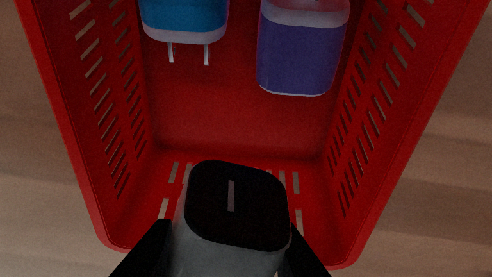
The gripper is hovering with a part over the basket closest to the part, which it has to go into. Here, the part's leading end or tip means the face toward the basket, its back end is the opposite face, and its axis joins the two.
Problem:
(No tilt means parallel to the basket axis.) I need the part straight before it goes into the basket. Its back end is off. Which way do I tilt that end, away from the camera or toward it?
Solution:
Away from the camera.
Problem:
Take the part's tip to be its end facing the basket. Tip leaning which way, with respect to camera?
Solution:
Away from the camera.
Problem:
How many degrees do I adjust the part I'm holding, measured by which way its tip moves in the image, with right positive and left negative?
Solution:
3°
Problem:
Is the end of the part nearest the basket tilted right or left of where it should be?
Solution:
left
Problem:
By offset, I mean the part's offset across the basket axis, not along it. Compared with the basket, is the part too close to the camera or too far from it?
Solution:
Too far
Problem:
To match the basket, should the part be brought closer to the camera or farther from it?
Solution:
Closer
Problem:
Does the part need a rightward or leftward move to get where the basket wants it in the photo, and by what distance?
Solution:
Rightward, 1 mm
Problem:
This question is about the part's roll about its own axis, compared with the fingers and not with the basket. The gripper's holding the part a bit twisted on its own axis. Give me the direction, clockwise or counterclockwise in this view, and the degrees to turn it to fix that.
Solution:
Counterclockwise, 14°
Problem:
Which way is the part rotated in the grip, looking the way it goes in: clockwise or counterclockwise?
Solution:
clockwise
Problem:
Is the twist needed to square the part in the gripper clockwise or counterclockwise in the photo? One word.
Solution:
counterclockwise
